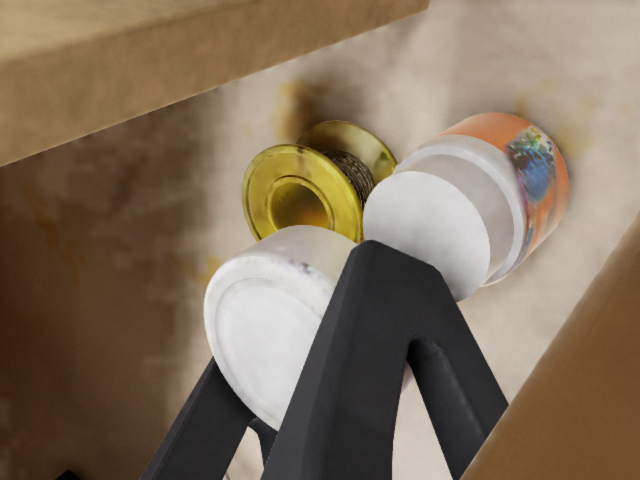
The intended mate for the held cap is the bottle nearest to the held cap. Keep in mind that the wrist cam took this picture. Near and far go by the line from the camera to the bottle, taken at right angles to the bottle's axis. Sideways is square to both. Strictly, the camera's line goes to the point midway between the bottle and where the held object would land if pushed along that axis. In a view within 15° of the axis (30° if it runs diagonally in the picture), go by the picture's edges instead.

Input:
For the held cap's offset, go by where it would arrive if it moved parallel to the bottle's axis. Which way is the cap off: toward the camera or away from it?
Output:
Away from the camera, 8 mm.

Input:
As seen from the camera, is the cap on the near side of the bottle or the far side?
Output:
far

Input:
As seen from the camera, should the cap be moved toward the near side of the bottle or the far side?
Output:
near
